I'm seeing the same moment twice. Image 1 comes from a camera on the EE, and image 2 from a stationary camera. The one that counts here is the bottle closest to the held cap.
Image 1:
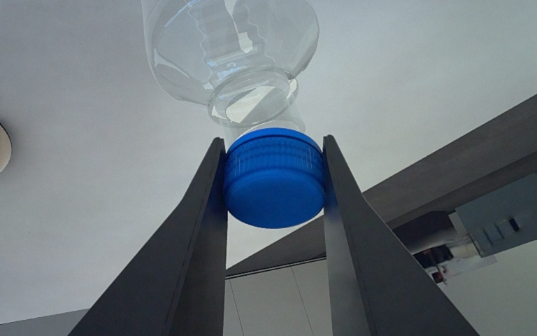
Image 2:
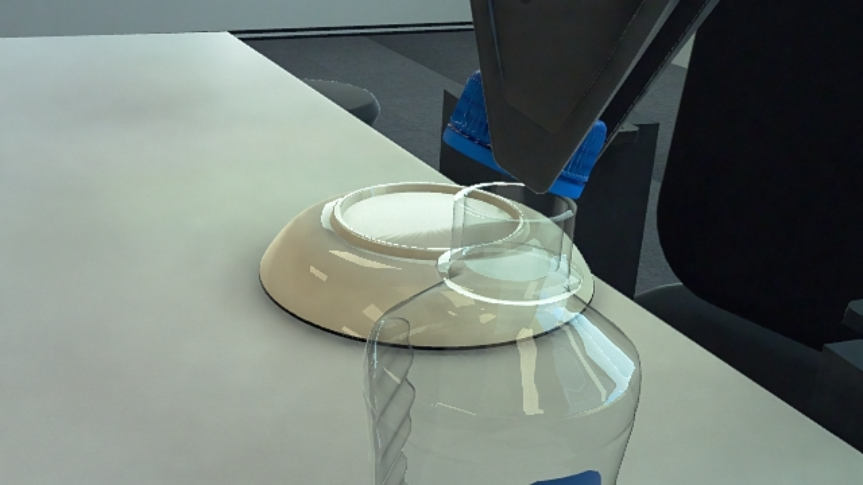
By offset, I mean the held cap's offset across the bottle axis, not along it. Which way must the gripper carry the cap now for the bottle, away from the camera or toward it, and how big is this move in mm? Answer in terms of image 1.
Toward the camera, 1.8 mm.

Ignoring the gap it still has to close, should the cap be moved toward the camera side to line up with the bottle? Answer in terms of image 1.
Yes

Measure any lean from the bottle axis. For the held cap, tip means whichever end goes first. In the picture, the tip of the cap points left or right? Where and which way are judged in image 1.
right

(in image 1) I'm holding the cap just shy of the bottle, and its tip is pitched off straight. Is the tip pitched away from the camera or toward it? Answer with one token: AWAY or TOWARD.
AWAY

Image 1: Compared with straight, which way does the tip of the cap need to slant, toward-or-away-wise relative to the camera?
Toward the camera

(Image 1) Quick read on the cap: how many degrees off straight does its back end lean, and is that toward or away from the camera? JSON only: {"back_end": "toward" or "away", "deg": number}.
{"back_end": "toward", "deg": 18}
